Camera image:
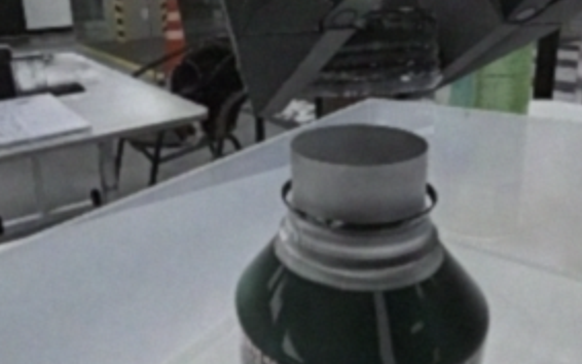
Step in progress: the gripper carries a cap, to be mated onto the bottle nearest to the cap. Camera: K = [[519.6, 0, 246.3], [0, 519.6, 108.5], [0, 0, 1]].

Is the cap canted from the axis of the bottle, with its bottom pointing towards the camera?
Yes
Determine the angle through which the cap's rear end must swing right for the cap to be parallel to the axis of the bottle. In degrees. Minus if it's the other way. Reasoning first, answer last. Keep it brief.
Bottom at [357, 90]
10 mm back along its center line: [355, 49]
If it were straight, that would be at [357, 49]
The difference has a component of 1.9 px left
At about 4.25 px/mm, that's 1.9 / 4.25 = 0.4 mm
Its rear end leans asin(0.4 / 10) = 2° that way, so its bottom points right
Answer: 2
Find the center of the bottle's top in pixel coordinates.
[357, 142]
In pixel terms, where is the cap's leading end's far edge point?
[357, 85]
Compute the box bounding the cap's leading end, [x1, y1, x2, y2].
[279, 84, 440, 97]
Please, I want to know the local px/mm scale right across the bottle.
4.1
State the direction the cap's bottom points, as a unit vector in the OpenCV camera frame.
[0.07, 0.99, 0.09]
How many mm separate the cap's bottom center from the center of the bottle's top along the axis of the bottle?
13.3 mm
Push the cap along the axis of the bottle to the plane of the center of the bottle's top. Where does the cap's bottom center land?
[357, 142]
